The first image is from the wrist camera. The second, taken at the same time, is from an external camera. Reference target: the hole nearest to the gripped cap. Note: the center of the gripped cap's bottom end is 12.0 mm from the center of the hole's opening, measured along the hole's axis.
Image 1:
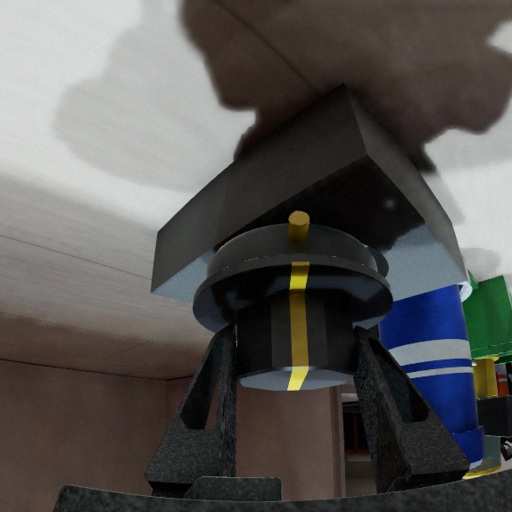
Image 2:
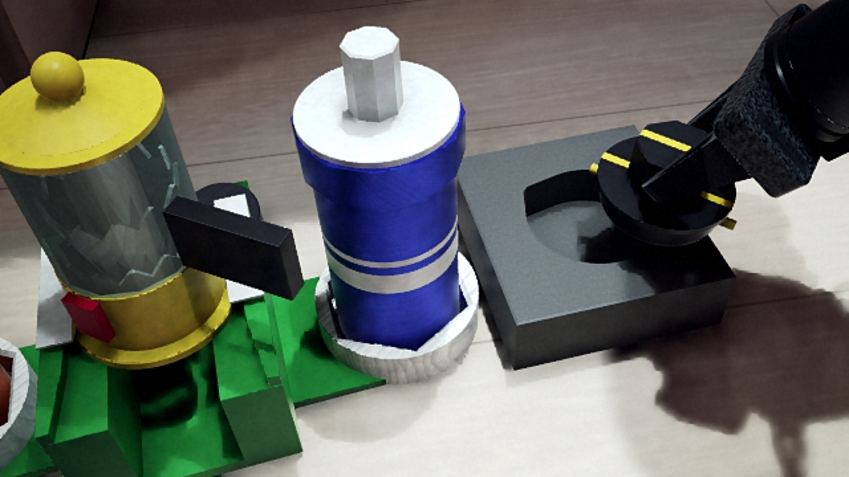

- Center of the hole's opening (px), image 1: (312, 278)
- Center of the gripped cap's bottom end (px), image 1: (291, 271)
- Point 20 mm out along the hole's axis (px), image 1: (315, 314)
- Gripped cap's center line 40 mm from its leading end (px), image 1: (295, 366)
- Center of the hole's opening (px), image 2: (593, 213)
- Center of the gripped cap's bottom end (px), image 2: (658, 204)
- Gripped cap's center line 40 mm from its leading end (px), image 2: (675, 153)
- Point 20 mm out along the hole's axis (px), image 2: (596, 189)
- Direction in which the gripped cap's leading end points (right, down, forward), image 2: [-0.02, 0.67, 0.74]
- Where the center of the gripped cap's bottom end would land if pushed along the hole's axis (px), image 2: (654, 218)
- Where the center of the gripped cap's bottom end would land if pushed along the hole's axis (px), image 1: (289, 246)

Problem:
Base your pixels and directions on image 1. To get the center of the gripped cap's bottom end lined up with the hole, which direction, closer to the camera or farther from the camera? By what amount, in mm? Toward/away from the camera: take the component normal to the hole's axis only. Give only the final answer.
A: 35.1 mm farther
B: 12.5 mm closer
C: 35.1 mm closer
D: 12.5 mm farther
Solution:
A

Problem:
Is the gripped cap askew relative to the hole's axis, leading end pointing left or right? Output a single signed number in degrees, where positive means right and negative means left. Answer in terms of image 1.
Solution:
1

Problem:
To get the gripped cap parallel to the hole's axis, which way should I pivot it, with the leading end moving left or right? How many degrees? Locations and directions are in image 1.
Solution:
Left, 1 degree

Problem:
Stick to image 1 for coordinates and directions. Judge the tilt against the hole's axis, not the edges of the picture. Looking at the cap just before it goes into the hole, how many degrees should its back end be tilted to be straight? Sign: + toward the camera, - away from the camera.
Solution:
-4°

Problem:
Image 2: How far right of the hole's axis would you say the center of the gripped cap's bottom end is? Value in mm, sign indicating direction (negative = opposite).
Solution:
36.1

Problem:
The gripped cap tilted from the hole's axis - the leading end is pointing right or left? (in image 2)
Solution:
Left

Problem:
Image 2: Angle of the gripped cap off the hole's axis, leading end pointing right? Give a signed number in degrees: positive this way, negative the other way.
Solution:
-4
